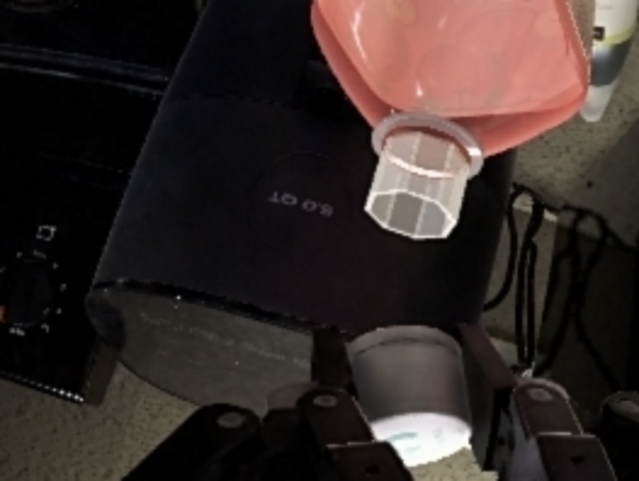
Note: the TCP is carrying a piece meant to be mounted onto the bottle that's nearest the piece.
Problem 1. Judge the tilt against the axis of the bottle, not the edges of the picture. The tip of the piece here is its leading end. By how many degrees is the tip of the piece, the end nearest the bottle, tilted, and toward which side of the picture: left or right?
19° to the left
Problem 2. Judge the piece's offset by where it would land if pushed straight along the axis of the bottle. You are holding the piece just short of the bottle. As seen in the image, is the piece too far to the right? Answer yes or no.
Yes
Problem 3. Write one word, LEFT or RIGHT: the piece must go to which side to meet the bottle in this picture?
LEFT
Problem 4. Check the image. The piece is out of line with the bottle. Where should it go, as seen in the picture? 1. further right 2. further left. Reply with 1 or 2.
2
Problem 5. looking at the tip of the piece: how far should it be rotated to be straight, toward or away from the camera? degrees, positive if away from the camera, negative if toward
-17°
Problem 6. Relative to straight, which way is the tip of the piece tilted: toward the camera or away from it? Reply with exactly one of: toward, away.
away
